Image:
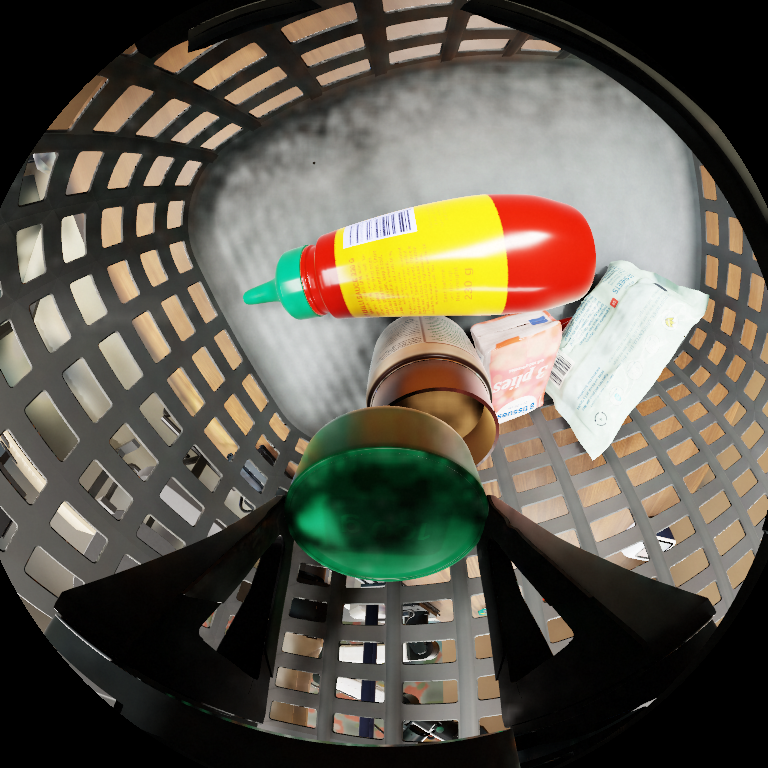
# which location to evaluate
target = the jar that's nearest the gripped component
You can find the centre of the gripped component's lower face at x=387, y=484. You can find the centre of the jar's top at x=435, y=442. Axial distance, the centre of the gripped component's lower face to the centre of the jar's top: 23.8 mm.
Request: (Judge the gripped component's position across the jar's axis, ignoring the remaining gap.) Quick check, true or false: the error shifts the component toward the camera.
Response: True
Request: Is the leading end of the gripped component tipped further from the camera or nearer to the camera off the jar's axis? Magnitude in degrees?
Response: further, 12 degrees
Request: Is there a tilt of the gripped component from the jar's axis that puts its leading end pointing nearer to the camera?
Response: no
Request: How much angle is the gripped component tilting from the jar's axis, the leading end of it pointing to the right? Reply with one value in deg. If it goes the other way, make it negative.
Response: -2
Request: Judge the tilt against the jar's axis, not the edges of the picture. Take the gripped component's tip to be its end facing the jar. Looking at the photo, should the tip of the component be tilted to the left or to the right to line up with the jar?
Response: To the right.
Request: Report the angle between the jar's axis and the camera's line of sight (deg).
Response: 45 degrees
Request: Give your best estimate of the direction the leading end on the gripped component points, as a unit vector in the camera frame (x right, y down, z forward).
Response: [0.02, -0.36, 0.93]
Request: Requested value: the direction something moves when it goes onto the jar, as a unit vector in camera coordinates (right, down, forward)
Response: [0.04, -0.55, 0.83]
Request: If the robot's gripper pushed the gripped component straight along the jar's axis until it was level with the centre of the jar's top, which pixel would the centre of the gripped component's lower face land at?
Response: x=388, y=441
